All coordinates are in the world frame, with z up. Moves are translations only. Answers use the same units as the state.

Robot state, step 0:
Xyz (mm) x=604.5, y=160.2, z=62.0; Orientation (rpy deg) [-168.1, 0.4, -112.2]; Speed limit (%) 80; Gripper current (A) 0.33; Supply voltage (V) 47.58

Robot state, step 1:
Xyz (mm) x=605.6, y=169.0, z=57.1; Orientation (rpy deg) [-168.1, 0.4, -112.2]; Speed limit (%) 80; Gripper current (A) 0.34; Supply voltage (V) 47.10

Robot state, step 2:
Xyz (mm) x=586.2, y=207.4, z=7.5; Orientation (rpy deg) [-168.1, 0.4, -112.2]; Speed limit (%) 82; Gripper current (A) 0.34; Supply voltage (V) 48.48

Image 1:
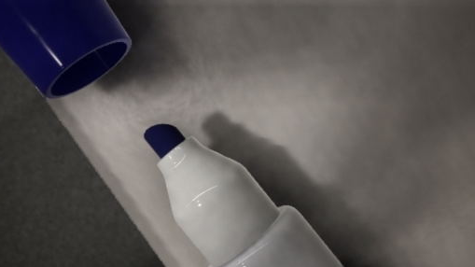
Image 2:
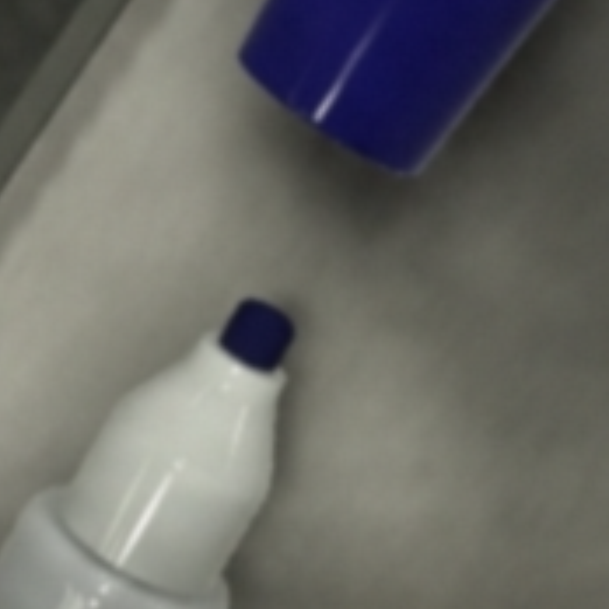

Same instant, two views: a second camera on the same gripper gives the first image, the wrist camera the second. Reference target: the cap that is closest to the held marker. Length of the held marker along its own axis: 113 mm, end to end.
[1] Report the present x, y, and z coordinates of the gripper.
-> x=586.2, y=207.4, z=7.5
